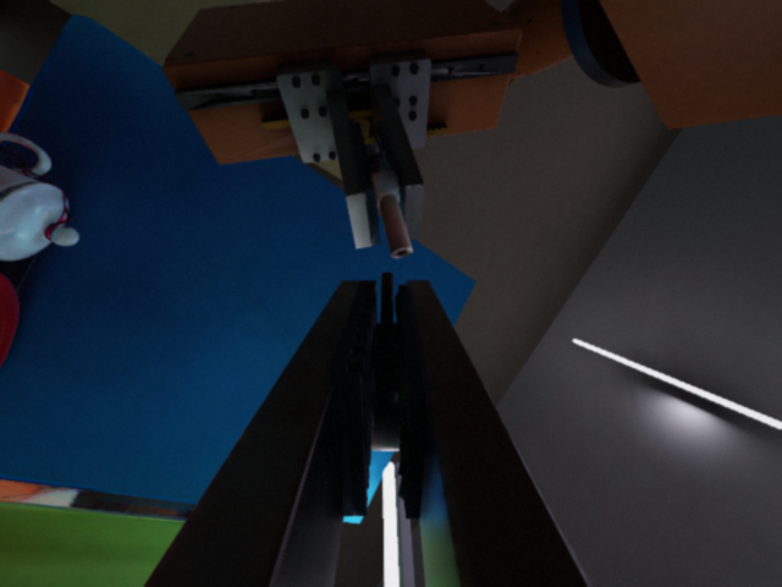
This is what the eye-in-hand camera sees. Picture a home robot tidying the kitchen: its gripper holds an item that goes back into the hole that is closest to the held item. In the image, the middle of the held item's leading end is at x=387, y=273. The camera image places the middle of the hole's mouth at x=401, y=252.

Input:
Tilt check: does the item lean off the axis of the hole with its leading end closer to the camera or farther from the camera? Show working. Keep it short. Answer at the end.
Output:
If it were straight, the item would be seen about 66° from end-on
It's seen about 64° from end-on
Its back end leans 66 - 64 = 2° closer to the camera, so its leading end points farther from the camera
So: farther
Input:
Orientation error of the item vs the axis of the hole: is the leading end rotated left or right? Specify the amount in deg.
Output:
right, 11°
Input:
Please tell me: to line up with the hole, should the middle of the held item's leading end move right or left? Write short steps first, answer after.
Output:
Leading end at x=387, y=273, hole at x=401, y=252
Gap along the axis ≈ 6.0 mm
Pushed straight in, it lands at x=383, y=254
Its miss has a component of 18.3 px left
Scale that way ≈ 3.5 px/mm
Offset = 18.3 / 3.5 = 5.2 mm
So: right
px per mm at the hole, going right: 3.5
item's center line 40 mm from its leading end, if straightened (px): x=418, y=431
